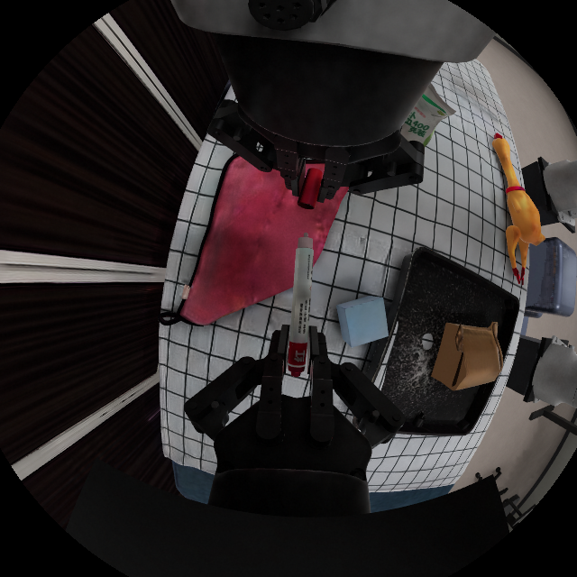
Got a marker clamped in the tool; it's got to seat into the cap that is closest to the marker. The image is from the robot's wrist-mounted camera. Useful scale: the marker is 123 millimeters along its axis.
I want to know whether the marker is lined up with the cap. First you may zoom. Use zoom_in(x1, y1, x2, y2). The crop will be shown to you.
zoom_in(240, 170, 360, 290)
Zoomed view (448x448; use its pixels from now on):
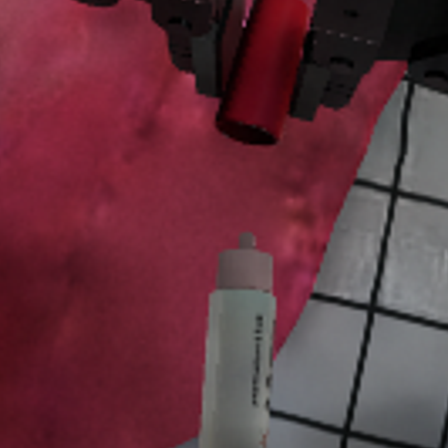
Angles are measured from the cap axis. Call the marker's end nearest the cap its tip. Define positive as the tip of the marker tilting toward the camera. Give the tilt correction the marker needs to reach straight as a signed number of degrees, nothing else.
5
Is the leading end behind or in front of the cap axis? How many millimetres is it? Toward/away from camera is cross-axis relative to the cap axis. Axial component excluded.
Hard to tell from this view: probably between 2 mm in front and 9 mm behind. A closer look or another angle would help.
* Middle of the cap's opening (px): (247, 134)
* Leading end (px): (247, 231)
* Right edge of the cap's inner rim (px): (275, 141)
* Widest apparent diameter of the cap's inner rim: 59 px
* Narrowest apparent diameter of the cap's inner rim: 18 px
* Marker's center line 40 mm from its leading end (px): (236, 404)
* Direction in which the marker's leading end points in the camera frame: [0.07, -1.00, 0.04]
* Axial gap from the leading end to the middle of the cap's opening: 23 mm
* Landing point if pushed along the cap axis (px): (271, 140)
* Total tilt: 12°
